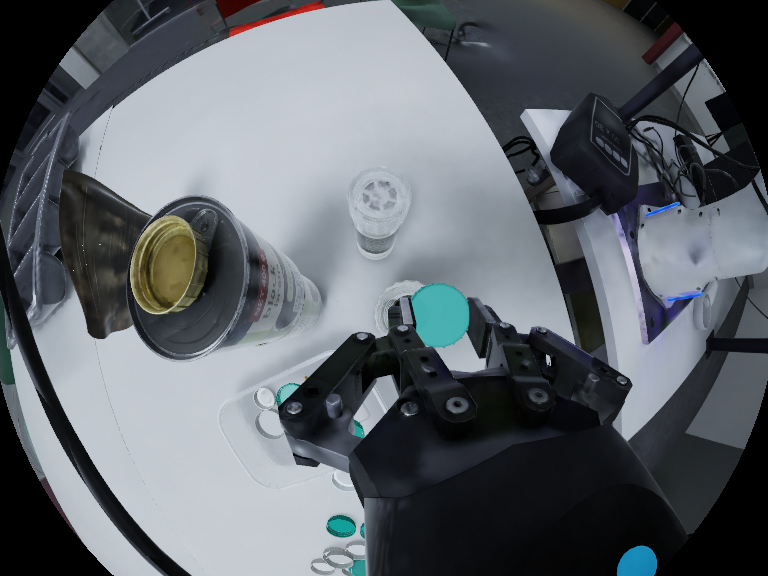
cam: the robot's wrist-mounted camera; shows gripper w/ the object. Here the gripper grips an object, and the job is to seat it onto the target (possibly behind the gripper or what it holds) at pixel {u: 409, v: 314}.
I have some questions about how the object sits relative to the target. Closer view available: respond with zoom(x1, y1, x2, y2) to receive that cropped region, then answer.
zoom(340, 220, 520, 400)
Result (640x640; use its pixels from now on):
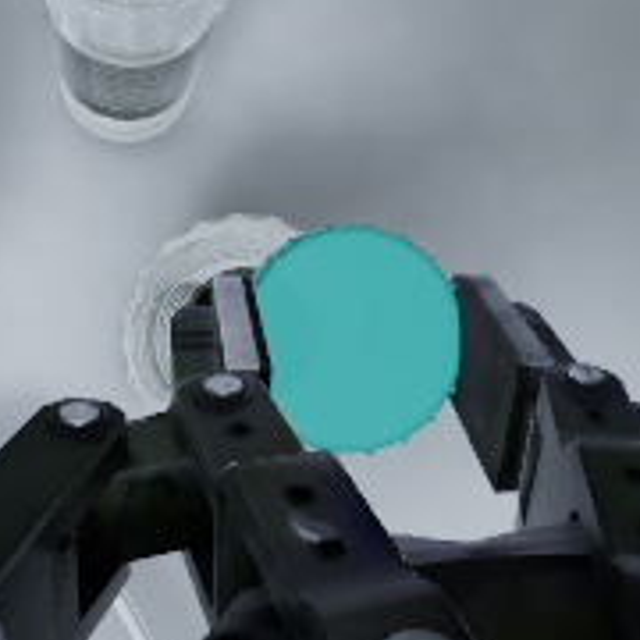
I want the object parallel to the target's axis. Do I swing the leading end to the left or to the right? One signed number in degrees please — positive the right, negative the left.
-3.7
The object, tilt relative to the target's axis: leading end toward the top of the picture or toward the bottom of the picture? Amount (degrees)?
1.2 degrees up
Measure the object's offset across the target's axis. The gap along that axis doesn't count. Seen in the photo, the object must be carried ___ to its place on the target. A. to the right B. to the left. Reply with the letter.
B
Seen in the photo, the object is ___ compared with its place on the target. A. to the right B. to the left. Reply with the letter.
A
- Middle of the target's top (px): (248,337)
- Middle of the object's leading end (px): (344,339)
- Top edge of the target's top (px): (247,211)
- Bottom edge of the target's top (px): (248,464)
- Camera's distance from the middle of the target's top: 18.1 cm
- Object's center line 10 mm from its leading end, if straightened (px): (358,338)
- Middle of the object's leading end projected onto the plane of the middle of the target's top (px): (332,339)
